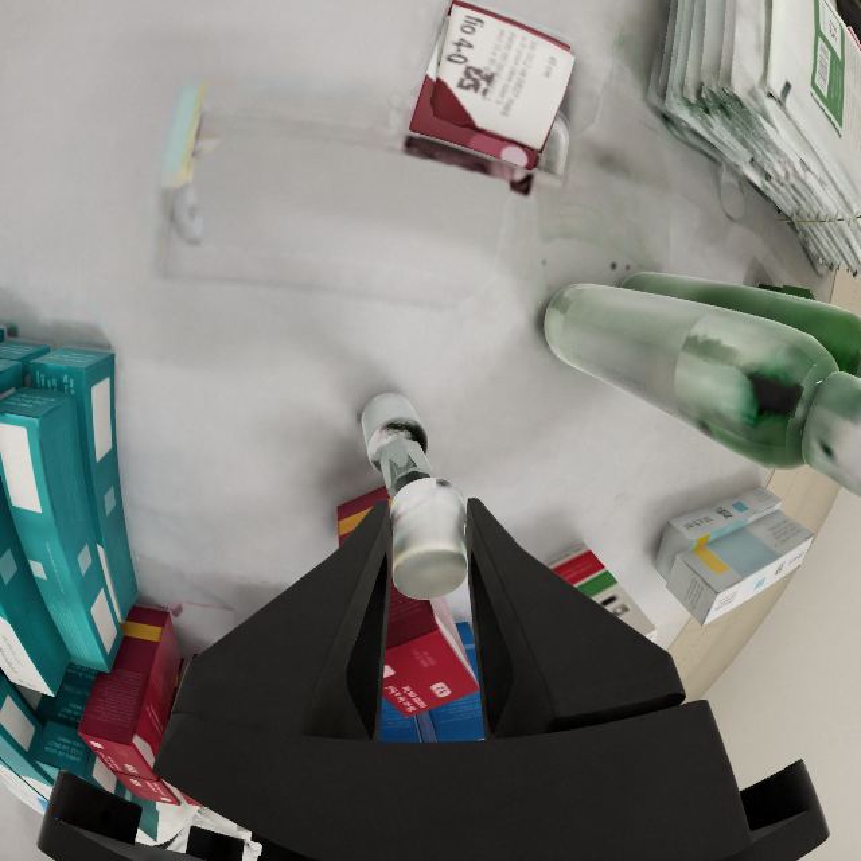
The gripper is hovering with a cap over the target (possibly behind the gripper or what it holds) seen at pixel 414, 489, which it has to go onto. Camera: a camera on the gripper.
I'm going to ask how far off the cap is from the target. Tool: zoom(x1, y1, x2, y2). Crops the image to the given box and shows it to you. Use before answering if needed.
zoom(310, 390, 520, 600)
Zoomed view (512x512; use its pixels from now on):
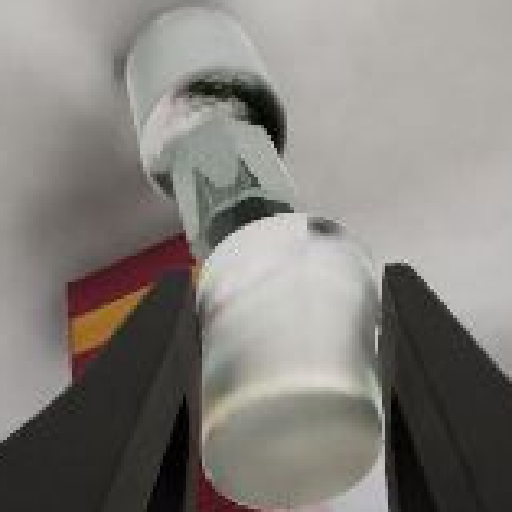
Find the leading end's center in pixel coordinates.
[285, 284]
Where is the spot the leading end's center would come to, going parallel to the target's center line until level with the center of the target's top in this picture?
[258, 218]
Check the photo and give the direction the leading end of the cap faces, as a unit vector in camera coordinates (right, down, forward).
[-0.03, -0.40, 0.92]
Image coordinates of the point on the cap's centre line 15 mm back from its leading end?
[288, 362]
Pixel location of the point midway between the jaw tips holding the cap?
[288, 306]
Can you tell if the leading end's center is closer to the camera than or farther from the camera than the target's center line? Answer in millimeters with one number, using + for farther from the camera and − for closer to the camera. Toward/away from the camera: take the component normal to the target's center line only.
-3.2
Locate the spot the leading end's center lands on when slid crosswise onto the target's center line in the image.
[279, 310]
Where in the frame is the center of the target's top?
[253, 242]
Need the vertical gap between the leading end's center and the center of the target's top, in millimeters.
16.8
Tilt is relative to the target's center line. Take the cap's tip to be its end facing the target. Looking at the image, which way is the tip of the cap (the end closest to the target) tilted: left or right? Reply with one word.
right
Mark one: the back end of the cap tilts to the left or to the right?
left
